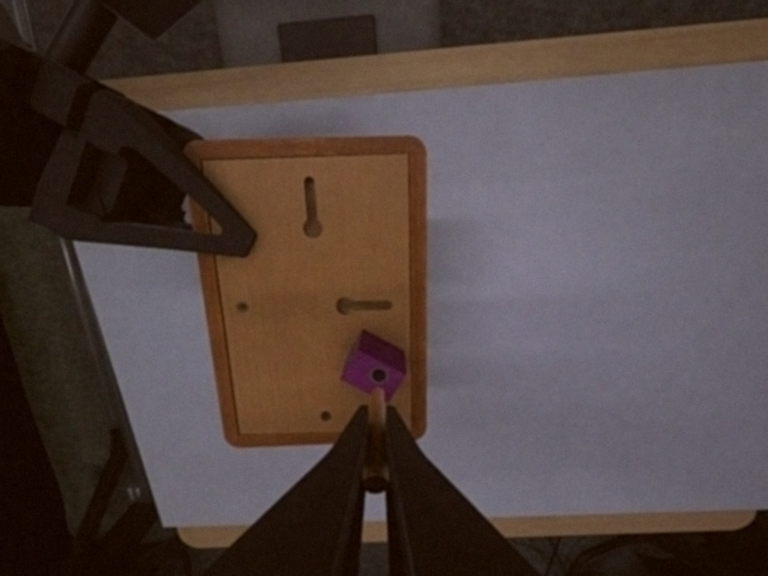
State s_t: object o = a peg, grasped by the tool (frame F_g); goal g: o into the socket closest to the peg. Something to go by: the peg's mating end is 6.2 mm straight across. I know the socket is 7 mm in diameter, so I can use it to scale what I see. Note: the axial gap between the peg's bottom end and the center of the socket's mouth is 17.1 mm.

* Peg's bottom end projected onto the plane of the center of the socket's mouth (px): [379, 371]
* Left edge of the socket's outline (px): [371, 374]
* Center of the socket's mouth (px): [379, 375]
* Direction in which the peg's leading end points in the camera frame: [0.00, -0.32, 0.95]
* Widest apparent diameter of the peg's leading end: 12 px
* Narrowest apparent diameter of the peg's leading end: 10 px
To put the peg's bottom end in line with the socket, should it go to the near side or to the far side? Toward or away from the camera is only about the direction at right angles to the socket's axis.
Far side
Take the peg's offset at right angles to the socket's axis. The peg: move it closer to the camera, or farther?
Farther
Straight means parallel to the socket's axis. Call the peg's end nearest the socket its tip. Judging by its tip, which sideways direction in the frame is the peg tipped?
Left
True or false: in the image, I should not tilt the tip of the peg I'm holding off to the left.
True
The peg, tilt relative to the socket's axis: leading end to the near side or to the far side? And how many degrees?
Near side, 4.7°
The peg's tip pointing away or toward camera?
toward
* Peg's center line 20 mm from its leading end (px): [376, 429]
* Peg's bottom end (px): [377, 392]
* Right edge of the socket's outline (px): [386, 375]
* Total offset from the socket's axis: 2.0 mm
